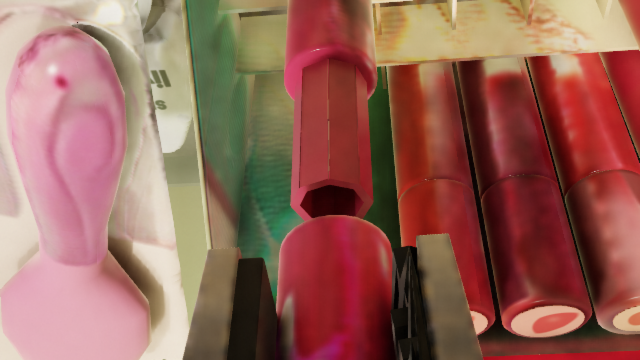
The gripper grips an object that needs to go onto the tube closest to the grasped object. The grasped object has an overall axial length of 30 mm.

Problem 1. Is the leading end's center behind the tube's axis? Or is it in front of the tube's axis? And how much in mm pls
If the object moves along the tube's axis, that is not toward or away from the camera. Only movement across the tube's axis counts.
Behind, 2.1 mm
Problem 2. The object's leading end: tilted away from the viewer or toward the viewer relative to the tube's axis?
Away
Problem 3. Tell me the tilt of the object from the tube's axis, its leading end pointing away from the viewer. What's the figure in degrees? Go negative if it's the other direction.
11.7
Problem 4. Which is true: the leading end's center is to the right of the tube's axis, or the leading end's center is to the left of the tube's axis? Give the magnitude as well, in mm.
Right, 0.5 mm
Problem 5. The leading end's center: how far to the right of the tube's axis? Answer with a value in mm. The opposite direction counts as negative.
0.5
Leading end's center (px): (335, 253)
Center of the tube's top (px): (331, 204)
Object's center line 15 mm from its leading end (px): (337, 335)
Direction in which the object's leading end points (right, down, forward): [0.00, -0.65, 0.76]
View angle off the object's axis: 47.1 degrees
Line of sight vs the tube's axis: 54.5 degrees
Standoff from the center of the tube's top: 7.7 mm
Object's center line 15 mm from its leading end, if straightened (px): (336, 347)
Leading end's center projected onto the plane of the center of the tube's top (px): (335, 211)
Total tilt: 11.7 degrees
